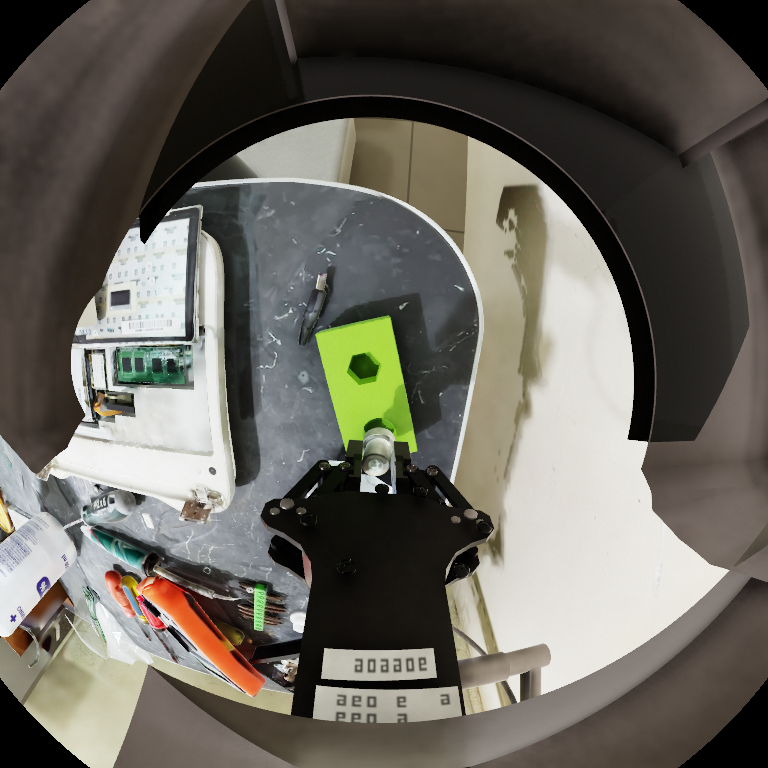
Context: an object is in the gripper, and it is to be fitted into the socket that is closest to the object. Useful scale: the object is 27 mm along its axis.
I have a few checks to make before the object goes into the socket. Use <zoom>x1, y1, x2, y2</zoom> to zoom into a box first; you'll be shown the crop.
<zoom>330, 390, 430, 490</zoom>
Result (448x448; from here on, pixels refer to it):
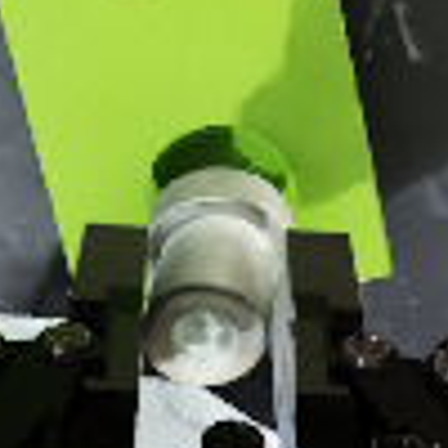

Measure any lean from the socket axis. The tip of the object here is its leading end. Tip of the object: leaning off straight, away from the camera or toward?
Toward

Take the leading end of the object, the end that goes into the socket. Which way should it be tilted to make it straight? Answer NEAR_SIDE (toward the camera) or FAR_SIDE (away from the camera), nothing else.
FAR_SIDE

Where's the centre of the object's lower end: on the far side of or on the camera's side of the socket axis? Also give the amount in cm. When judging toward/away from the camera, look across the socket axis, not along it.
camera's side, 0.16 cm

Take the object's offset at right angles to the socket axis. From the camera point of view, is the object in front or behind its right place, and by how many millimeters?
In front, 1.6 mm

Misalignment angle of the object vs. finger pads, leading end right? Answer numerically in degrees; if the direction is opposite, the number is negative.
-0.3

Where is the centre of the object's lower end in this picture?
(220, 228)

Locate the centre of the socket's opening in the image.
(221, 198)

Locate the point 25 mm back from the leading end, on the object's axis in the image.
(220, 341)

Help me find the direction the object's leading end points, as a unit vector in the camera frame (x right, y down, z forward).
[-0.01, -0.41, 0.91]

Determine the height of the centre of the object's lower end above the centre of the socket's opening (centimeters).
1.46 cm

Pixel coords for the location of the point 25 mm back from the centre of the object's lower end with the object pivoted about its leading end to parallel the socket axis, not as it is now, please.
(222, 311)

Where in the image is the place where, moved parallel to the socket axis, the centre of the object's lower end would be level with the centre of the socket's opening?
(219, 188)
